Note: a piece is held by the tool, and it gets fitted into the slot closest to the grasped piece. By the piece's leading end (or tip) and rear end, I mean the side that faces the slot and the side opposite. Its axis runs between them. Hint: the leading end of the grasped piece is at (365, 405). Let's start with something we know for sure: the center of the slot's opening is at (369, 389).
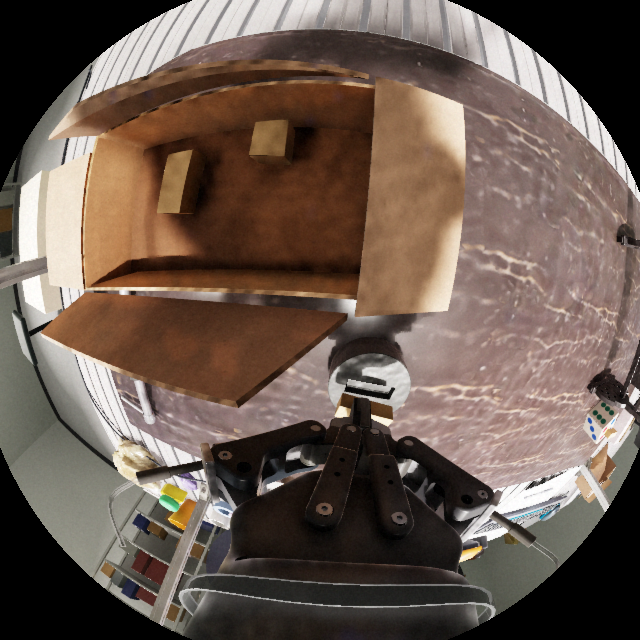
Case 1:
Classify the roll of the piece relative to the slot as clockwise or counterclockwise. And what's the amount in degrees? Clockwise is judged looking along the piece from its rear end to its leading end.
clockwise, 3°
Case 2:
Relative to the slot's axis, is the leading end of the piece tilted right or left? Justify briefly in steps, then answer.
Leading end at (365, 405)
10 mm back along its center line: (364, 414)
If it were straight, that would be at (365, 413)
The difference has a component of 1.5 px left
At about 1.34 px/mm, that's 1.5 / 1.34 = 1.1 mm
Its rear end leans asin(1.1 / 10) = 6° that way, so its leading end points right
Answer: right
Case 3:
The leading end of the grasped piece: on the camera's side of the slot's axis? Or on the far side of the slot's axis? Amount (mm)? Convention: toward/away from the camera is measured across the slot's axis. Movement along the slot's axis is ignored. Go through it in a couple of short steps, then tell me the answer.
Leading end at (365, 405), slot at (369, 389)
Gap along the axis ≈ 23.1 mm
Pushed straight in, it lands at (363, 387)
Its miss has a component of 2.8 px towards the camera
Scale that way ≈ 0.92 px/mm
Offset = 2.8 / 0.92 = 3.0 mm
Answer: camera's side, 3.0 mm
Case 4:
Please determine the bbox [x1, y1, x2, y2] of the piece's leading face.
[337, 391, 392, 416]
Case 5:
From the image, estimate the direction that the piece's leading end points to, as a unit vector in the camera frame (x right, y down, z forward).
[0.21, -0.41, 0.89]
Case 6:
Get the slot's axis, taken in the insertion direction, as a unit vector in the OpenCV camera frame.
[0.11, -0.34, 0.93]
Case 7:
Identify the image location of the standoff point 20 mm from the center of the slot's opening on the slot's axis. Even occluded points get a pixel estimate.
(371, 404)
